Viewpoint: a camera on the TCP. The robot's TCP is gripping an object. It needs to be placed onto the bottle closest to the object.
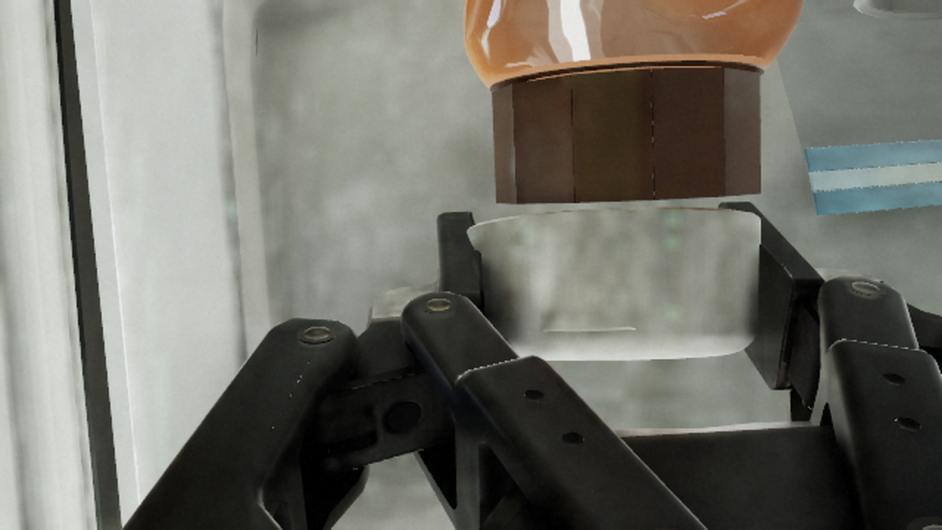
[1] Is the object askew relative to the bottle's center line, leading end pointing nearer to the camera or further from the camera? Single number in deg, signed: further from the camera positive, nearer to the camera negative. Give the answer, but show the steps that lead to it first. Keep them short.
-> Leading end at (609, 225)
20 mm back along its center line: (612, 331)
If it were straight, that would be at (611, 329)
The difference has a component of 3.4 px nearer to the camera
At about 1.01 px/mm, that's 3.4 / 1.01 = 3.4 mm
Its back end leans asin(3.4 / 20) = 10° that way, so its leading end points further from the camera
So: +10

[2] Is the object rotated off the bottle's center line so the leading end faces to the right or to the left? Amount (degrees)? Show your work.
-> Leading end at (609, 225)
20 mm back along its center line: (612, 331)
If it were straight, that would be at (611, 329)
The difference has a component of 1.1 px to the right
At about 5.33 px/mm, that's 1.1 / 5.33 = 0.2 mm
Its back end leans asin(0.2 / 20) = 1° that way, so its leading end points to the left
So: Left, 1 degree
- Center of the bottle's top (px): (624, 198)
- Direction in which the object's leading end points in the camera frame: [-0.02, -1.00, 0.06]
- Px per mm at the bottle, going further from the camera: 0.2
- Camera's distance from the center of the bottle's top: 15.3 cm
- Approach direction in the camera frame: [-0.04, -0.99, -0.11]
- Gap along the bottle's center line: 5.1 mm
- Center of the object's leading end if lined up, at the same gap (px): (625, 226)
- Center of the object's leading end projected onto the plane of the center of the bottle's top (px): (608, 199)
